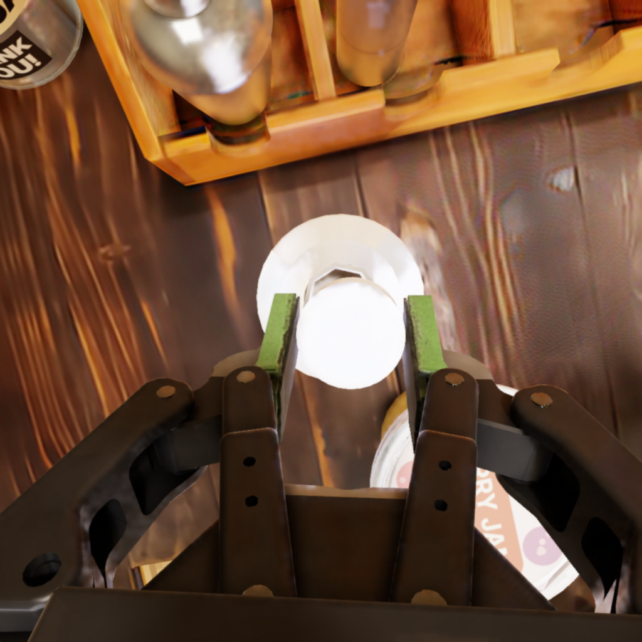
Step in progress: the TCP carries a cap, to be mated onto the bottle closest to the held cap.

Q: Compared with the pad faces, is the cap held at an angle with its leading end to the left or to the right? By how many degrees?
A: 1.2 degrees right
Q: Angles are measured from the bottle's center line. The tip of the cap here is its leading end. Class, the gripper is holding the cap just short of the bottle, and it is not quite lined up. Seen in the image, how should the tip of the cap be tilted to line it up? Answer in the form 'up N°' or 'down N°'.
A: down 5.9°
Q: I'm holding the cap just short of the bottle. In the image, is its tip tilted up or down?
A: Up
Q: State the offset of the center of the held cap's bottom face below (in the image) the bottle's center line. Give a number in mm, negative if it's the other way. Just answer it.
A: 8.1
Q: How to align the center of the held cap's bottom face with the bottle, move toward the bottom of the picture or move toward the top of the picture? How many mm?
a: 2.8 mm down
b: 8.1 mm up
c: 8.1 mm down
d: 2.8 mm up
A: b
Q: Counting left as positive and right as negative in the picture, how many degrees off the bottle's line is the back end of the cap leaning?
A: 3.4°
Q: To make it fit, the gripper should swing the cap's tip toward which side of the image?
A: Left
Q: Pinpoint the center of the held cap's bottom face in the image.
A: (352, 325)
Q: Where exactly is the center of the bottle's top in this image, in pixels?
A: (341, 301)
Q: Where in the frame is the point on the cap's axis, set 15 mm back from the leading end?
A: (350, 334)
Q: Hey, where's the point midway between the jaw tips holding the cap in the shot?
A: (351, 322)
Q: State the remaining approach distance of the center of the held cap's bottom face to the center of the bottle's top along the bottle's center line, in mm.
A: Unclear from nearly end-on: about 0 to 18 mm. A look from the side would help.
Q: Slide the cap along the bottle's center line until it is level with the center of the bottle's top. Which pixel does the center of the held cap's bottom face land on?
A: (351, 324)
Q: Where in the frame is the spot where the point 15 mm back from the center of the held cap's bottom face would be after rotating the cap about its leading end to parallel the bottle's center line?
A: (353, 329)
